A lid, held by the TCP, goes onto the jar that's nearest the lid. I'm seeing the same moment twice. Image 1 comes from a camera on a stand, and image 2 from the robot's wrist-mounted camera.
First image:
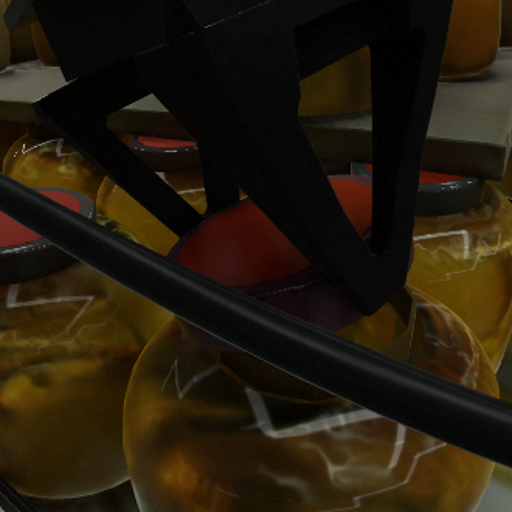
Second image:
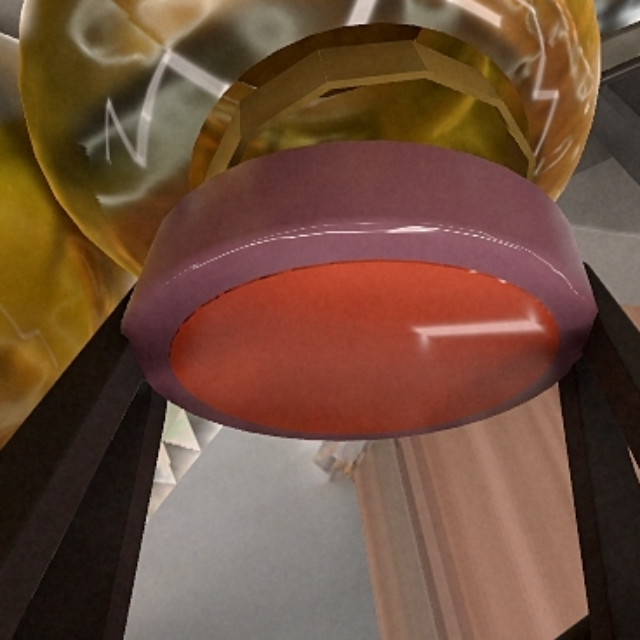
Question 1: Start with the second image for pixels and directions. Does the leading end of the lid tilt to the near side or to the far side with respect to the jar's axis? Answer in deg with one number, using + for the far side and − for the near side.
-8
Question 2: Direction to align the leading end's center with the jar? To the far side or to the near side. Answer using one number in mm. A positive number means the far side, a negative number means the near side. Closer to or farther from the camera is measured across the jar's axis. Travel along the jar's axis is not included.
-4.5
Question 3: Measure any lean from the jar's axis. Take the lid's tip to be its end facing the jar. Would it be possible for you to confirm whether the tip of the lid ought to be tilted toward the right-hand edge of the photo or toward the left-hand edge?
It ought to be tilted toward the left-hand edge.
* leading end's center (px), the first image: (292, 271)
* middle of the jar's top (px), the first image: (314, 301)
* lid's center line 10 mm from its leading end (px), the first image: (282, 242)
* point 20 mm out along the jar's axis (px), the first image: (314, 242)
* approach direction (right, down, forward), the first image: [0.09, 0.94, 0.32]
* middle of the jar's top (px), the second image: (384, 217)
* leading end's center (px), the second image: (375, 283)
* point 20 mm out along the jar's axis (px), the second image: (409, 297)
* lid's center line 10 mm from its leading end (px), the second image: (374, 336)
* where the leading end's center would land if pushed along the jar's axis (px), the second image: (364, 241)
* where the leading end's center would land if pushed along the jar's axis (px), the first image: (292, 302)
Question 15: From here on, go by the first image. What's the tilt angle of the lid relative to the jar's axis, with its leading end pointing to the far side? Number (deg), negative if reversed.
-2
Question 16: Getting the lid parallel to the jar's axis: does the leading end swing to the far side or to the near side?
far side
